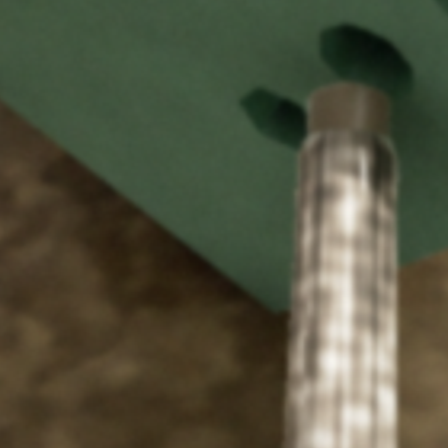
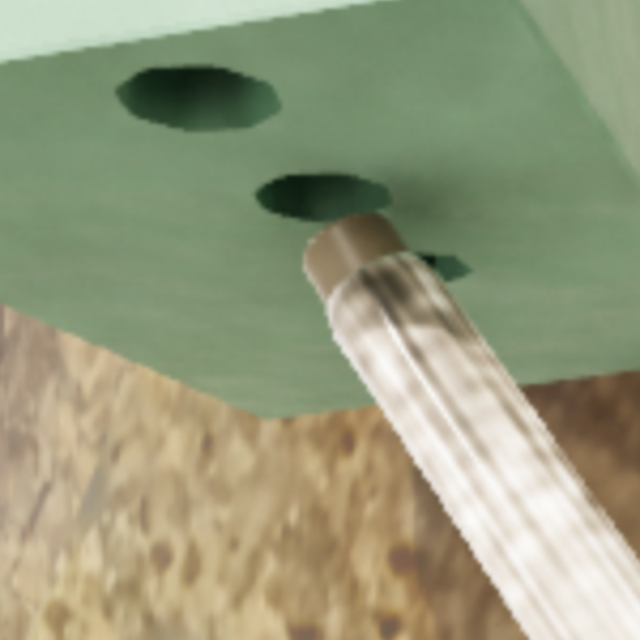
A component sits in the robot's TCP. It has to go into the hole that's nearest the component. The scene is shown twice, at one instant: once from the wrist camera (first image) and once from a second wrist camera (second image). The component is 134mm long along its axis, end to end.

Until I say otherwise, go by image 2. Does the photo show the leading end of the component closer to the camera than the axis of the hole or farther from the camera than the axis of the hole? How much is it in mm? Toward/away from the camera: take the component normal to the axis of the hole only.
1 mm farther

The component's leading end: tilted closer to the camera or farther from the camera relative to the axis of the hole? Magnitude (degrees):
12.7° farther

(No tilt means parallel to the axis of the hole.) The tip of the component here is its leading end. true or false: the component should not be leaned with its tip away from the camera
true
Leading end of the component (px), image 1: (349, 90)
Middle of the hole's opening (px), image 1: (365, 62)
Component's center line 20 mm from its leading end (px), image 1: (344, 276)
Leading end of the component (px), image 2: (340, 235)
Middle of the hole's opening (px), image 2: (324, 198)
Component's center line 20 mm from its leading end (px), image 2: (460, 415)
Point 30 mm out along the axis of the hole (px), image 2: (343, 539)
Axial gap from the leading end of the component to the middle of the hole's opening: 3 mm
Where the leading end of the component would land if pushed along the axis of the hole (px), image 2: (338, 204)
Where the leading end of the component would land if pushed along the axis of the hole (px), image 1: (361, 71)

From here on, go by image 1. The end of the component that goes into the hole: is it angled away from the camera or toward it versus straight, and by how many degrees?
Toward the camera, 7.1°
